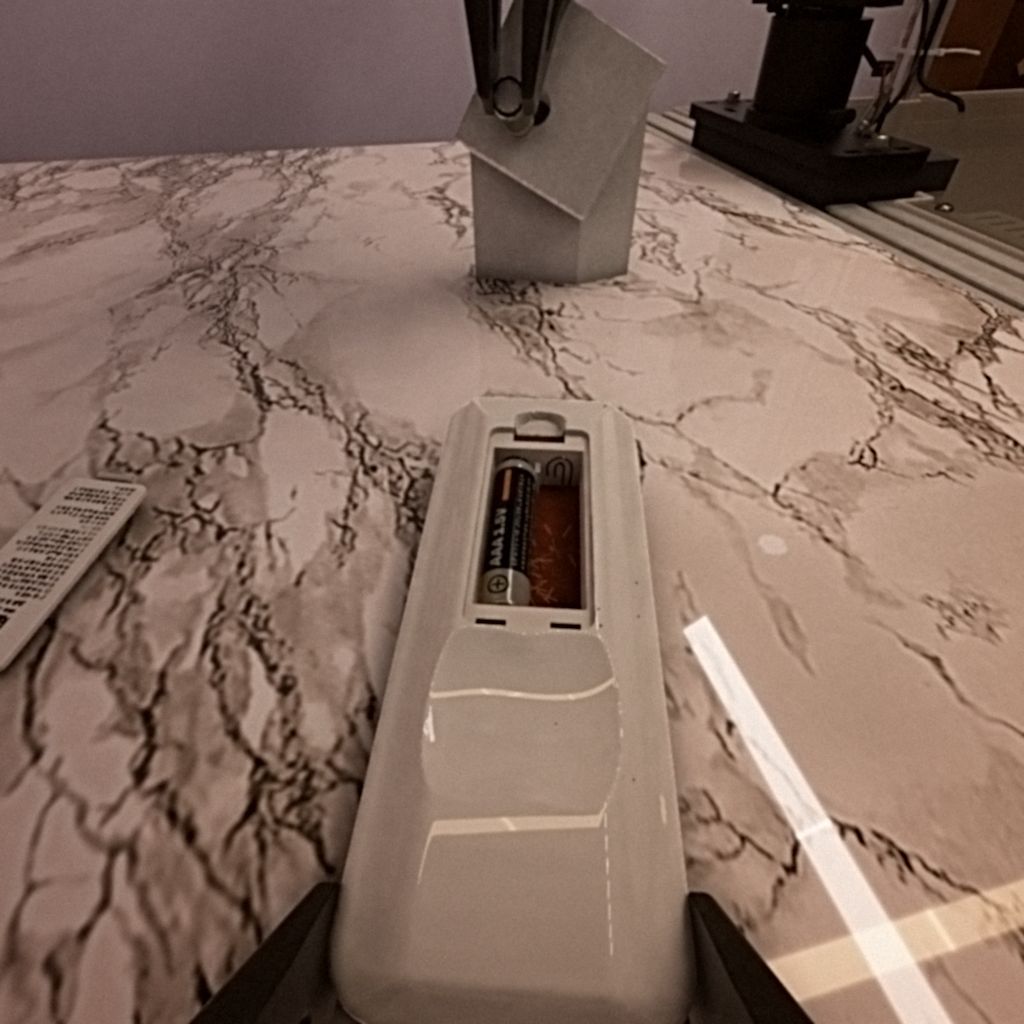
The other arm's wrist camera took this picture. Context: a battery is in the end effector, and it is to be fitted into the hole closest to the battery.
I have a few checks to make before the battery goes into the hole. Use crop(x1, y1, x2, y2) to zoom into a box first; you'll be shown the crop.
crop(430, 50, 570, 190)
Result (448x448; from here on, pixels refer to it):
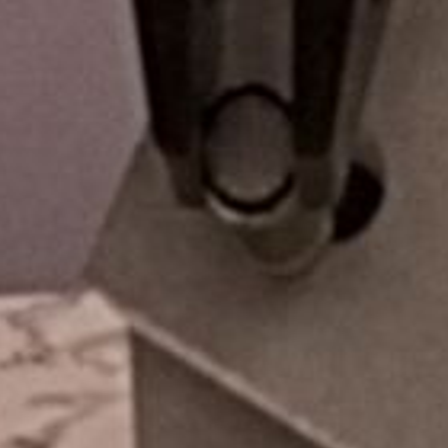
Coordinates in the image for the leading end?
[287, 228]
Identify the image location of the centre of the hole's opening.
[331, 178]
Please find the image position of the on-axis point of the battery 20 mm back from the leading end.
[271, 194]
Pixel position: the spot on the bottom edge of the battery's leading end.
[287, 282]
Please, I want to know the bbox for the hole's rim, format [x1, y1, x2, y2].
[277, 113, 386, 243]
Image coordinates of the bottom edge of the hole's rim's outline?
[331, 243]
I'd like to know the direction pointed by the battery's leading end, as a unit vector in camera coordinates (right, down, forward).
[0.09, -0.42, 0.90]
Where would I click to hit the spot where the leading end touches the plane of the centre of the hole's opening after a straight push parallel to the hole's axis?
[288, 230]
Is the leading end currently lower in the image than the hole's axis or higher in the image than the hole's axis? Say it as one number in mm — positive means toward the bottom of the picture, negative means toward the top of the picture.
+4.7
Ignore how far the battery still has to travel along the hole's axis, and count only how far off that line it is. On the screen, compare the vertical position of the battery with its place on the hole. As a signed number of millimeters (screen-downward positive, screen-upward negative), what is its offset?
+4.7 mm
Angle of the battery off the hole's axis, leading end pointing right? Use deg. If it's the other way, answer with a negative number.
+1
